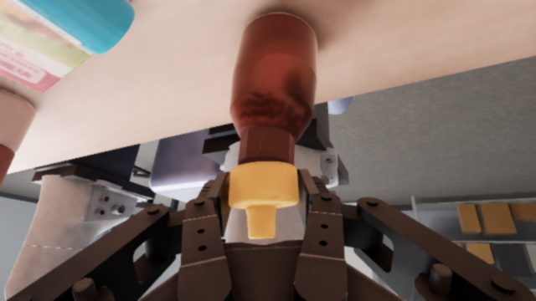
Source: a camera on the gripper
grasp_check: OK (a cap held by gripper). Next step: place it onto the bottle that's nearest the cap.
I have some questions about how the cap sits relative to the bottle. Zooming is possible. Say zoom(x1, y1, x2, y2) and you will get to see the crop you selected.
zoom(180, 120, 330, 270)
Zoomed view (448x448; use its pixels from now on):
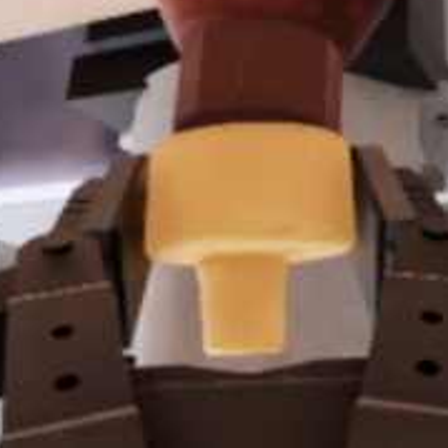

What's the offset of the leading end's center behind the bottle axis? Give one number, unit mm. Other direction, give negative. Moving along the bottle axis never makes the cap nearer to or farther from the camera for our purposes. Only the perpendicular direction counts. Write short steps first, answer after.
Leading end at (250, 148), bottle at (255, 138)
Gap along the axis ≈ 3.5 mm
Pushed straight on, it lands at (251, 131)
Its miss has a component of 5.8 px toward the viewer
Scale that way ≈ 1.71 px/mm
Offset = 5.8 / 1.71 = 3.4 mm
Answer: -3.4

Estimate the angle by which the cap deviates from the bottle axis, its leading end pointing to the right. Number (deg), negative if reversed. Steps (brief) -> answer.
Leading end at (250, 148)
30 mm back along its center line: (256, 301)
If it were straight, that would be at (239, 299)
The difference has a component of 16.7 px to the right
At about 5.32 px/mm, that's 16.7 / 5.32 = 3.1 mm
Its rear end leans asin(3.1 / 30) = 6° that way, so its leading end points to the left
Answer: -6

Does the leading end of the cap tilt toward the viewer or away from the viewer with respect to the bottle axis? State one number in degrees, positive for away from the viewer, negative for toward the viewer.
-5
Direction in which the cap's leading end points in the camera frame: [-0.04, -0.95, 0.32]
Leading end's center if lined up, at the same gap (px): (254, 154)
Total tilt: 8°
